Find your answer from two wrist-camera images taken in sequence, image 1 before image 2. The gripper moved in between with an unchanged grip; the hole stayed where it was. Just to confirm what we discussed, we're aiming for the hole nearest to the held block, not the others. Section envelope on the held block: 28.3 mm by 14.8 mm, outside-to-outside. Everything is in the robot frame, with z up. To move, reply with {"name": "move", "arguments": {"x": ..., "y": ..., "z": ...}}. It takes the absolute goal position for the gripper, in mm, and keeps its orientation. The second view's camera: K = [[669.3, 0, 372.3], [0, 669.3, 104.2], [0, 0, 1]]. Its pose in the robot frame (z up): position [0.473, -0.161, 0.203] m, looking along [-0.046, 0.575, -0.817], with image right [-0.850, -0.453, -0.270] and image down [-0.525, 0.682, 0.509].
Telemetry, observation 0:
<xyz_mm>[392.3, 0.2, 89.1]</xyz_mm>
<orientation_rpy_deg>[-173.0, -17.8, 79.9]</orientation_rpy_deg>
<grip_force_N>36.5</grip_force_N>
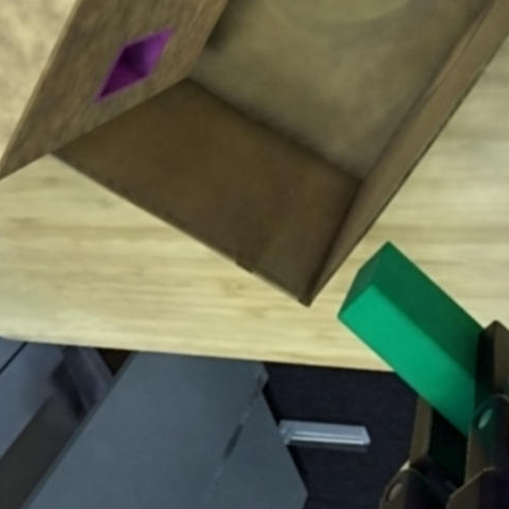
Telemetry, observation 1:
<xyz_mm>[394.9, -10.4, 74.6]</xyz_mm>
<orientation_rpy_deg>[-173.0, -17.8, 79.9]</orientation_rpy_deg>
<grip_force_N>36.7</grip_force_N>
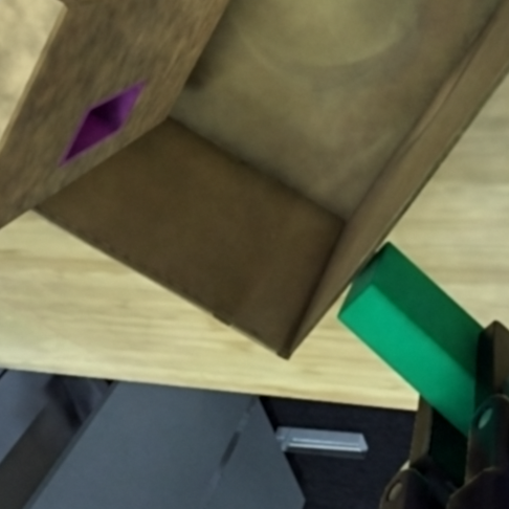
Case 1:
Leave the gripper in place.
{"name": "move", "arguments": {"x": 394.9, "y": -10.4, "z": 74.6}}
